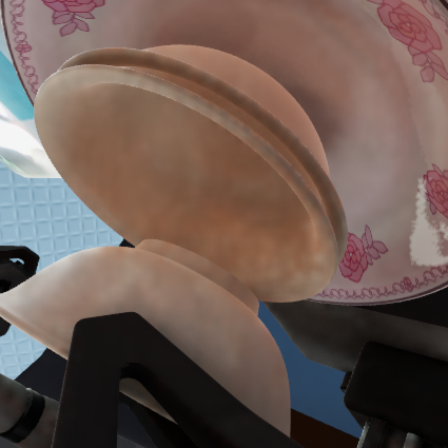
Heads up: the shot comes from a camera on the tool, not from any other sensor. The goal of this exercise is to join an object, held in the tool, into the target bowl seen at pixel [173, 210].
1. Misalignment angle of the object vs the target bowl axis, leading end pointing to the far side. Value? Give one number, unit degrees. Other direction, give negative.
-4
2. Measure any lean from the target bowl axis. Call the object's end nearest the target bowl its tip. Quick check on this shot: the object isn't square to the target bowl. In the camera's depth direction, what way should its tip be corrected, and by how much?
Away from the camera, 4°
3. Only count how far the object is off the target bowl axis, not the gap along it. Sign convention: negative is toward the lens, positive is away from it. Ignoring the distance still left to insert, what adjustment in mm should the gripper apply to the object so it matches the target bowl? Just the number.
-9
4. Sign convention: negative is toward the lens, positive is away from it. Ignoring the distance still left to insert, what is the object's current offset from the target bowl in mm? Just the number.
9
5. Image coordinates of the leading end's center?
x=198, y=276
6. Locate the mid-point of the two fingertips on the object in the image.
x=102, y=327
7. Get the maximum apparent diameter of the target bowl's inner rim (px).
320 px
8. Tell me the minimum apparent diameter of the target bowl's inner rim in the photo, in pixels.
142 px
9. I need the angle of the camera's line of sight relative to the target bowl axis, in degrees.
66 degrees
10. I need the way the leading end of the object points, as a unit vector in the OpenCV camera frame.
[0.48, -0.84, 0.26]
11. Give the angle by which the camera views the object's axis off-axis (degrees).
76 degrees
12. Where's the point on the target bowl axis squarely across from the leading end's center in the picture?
x=155, y=239
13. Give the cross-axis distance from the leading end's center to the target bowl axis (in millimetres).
22 mm
